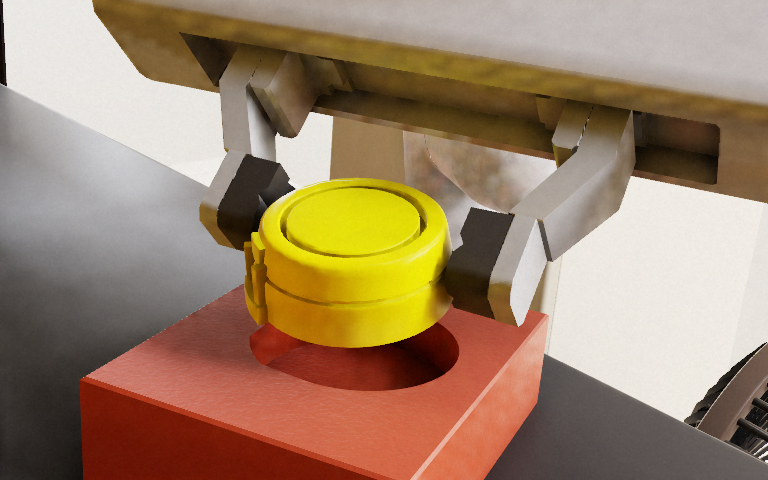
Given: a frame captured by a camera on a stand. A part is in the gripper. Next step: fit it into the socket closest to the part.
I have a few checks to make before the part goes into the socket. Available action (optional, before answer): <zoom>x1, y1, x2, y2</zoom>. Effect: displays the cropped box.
<zoom>120, 70, 530, 480</zoom>
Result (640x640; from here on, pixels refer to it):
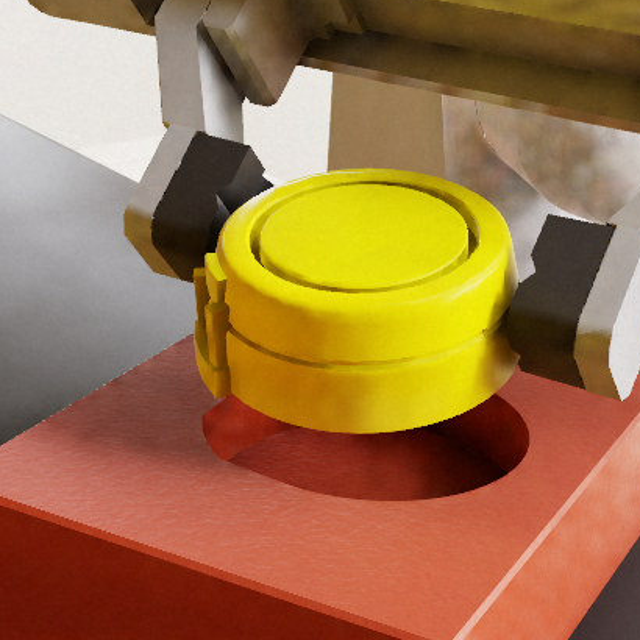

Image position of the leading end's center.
(359, 344)

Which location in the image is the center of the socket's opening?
(366, 424)

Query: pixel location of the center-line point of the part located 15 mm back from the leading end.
(356, 253)

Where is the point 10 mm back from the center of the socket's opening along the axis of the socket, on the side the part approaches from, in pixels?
(371, 361)

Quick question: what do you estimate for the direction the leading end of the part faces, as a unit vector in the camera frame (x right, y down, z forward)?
[0.01, 0.86, 0.51]

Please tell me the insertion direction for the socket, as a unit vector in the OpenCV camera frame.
[-0.07, 0.93, 0.35]

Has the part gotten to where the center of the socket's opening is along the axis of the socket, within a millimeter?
No

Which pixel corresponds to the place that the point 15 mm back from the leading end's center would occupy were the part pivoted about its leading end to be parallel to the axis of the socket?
(366, 245)

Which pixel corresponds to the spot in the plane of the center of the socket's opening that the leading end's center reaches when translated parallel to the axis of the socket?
(354, 420)

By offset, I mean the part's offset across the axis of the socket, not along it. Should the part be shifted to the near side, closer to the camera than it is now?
Yes

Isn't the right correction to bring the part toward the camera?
Yes

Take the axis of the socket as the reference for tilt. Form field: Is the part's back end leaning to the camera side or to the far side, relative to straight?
The back end leans 10° to the camera side.

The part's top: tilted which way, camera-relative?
Toward the camera.

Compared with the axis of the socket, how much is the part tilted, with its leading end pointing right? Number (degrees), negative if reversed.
5

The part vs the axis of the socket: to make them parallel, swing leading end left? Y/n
Yes

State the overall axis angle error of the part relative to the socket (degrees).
11°
